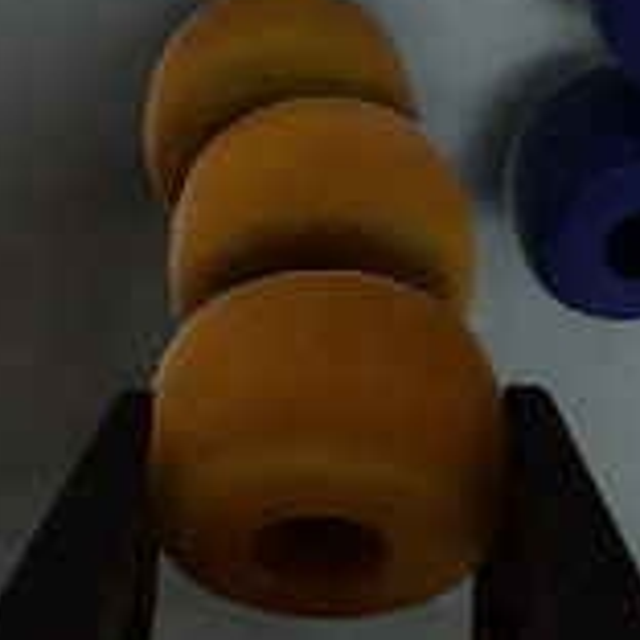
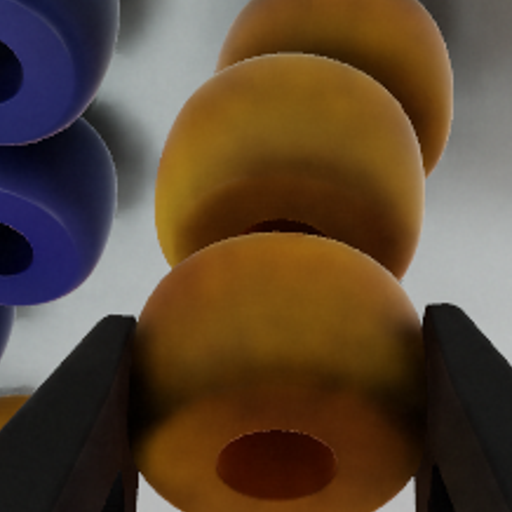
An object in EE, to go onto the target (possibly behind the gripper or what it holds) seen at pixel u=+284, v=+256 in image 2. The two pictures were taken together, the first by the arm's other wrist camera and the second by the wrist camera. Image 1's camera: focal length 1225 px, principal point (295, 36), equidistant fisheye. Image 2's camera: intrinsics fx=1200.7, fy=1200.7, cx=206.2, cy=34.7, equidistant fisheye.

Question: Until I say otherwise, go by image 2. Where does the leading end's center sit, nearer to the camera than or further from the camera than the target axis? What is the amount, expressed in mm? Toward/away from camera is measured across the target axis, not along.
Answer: further, 2 mm
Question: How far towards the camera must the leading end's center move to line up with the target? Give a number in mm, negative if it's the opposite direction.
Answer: 2
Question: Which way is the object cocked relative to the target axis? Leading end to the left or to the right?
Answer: left
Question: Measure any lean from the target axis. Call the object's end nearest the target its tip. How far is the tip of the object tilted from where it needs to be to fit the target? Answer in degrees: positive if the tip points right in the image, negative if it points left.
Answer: -4°
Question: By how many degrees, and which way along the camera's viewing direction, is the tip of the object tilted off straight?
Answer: 4° away from the camera
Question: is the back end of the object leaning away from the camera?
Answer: no
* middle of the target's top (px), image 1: (326, 327)
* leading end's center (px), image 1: (329, 362)
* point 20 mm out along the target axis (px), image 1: (334, 511)
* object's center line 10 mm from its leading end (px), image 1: (324, 460)
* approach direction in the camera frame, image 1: [-0.01, -0.54, 0.84]
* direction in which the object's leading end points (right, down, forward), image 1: [0.06, -0.59, 0.80]
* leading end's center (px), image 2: (279, 317)
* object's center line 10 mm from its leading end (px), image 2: (278, 395)
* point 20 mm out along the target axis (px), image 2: (266, 417)
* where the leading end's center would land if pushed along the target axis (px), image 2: (284, 271)
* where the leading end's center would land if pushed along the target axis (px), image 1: (327, 309)
